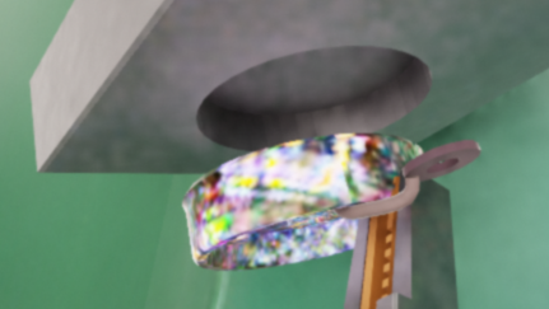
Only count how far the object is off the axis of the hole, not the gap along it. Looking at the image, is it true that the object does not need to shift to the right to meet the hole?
No
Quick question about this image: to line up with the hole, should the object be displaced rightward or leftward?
It should be displaced rightward.
